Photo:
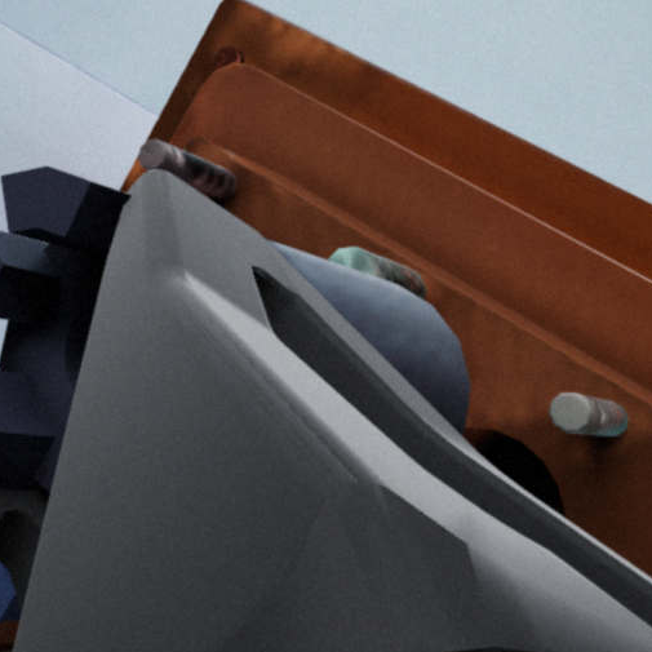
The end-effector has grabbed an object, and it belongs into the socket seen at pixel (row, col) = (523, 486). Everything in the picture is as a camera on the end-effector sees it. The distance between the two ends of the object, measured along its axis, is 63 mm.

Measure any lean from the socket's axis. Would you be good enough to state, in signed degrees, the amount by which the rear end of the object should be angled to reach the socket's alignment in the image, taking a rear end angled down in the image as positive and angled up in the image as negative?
+2°
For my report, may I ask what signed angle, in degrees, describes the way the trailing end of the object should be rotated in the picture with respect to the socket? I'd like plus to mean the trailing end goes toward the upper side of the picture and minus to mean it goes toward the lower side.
-2°
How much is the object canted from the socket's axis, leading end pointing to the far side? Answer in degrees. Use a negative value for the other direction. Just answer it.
-5
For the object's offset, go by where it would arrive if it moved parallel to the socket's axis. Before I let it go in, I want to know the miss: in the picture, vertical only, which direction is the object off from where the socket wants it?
Up
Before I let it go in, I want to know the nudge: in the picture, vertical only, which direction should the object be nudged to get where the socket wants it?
Down
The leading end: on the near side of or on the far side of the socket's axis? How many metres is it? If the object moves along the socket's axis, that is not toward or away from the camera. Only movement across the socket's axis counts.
0.0029 m to the near side
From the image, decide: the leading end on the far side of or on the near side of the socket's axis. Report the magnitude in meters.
0.0029 m to the near side
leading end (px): [365, 398]
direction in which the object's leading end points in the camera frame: [0.55, 0.17, 0.82]
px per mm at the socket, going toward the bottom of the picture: 6.3
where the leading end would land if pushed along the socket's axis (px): [500, 415]
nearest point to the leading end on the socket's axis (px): [346, 540]
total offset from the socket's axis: 0.0175 m
